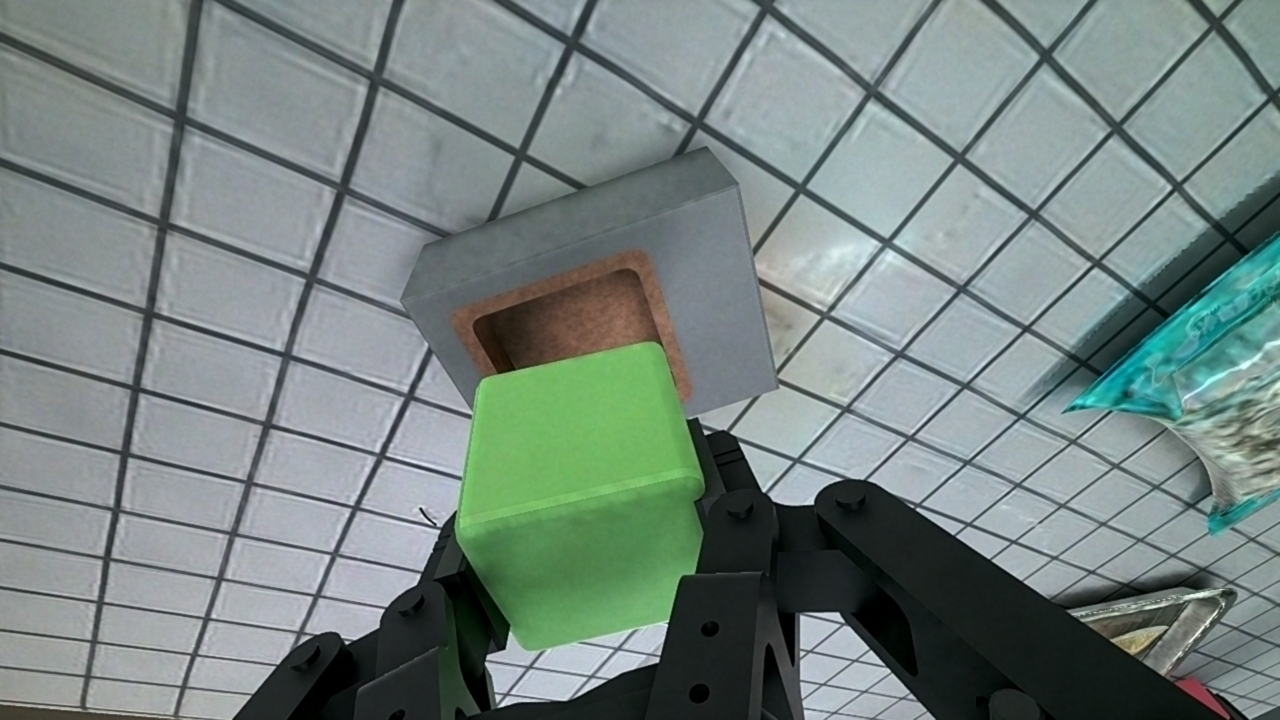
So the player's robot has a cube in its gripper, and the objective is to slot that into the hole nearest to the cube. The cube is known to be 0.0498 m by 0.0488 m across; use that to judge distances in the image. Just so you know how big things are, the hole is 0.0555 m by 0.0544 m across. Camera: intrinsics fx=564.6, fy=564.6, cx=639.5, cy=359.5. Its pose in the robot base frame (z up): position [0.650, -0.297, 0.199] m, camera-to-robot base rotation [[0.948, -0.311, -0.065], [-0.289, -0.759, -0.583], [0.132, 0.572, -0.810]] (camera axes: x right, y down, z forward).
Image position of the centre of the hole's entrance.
[581, 359]
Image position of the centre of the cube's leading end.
[588, 421]
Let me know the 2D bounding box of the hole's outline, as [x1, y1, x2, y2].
[467, 264, 679, 438]
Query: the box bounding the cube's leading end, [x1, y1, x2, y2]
[477, 336, 680, 494]
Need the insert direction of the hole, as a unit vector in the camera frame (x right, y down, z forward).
[-0.13, -0.57, 0.81]
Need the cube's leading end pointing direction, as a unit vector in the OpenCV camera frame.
[-0.14, -0.57, 0.81]
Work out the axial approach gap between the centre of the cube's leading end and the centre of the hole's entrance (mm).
34.8
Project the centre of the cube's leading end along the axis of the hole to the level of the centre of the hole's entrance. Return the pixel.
[582, 353]
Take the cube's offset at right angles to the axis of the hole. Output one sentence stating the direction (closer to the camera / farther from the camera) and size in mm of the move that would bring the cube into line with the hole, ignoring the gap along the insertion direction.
Move it 2.5 mm farther from the camera.
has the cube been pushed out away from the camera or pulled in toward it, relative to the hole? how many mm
pulled in toward the camera, 2.5 mm
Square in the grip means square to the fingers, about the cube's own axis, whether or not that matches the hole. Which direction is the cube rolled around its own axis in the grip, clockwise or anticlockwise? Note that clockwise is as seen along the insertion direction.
Clockwise
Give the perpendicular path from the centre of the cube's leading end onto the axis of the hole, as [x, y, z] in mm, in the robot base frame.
[-1.2, -2.2, 0.0]
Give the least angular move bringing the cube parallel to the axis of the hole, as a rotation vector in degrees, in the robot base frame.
[0, 0, 0]
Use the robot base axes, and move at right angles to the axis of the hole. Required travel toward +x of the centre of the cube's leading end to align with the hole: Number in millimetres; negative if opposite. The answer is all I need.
-1.2
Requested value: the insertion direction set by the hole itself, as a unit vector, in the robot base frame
[0.00, 0.00, -1.00]
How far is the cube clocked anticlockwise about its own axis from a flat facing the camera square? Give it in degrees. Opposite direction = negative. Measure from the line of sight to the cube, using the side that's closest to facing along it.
9
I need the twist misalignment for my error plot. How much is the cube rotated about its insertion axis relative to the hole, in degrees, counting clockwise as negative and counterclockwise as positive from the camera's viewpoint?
-7°
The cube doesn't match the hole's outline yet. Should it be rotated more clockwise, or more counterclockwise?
It should be rotated more counterclockwise.
